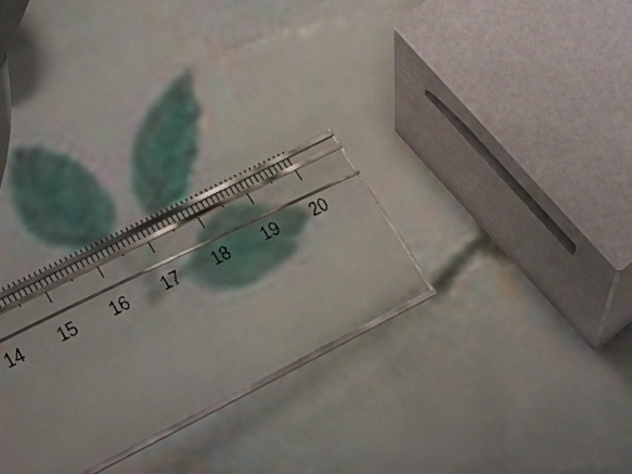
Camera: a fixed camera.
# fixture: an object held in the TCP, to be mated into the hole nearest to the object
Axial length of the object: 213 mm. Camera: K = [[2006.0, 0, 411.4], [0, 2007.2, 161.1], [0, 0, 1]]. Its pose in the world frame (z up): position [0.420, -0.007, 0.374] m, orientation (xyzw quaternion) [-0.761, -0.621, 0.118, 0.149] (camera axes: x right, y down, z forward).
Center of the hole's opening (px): (498, 168)
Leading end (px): (384, 209)
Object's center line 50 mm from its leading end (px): (136, 335)
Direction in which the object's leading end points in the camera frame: [0.85, -0.43, 0.32]
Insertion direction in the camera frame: [0.77, -0.59, 0.24]
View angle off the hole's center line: 74°
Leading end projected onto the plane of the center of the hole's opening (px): (472, 141)
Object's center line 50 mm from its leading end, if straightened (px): (162, 382)
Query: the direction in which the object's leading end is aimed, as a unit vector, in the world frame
[-0.33, 0.93, -0.13]
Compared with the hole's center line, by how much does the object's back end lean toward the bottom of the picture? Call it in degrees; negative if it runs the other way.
-10
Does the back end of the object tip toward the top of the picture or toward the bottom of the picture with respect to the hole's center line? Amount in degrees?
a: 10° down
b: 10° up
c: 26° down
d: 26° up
b
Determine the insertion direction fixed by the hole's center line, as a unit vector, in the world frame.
[-0.47, 0.88, 0.00]
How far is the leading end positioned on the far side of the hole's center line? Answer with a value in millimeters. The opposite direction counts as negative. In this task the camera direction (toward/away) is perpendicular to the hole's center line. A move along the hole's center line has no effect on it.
2.8
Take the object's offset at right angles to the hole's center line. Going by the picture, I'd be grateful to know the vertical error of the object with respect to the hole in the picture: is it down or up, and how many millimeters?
Up, 6.9 mm
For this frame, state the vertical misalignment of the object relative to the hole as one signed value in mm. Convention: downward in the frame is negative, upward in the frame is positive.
+6.9 mm
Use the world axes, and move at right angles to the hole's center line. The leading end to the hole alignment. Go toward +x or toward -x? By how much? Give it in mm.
+x, 6.5 mm
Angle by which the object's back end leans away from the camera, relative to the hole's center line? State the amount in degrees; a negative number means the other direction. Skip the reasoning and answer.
-5
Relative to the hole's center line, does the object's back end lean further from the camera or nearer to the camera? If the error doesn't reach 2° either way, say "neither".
Nearer
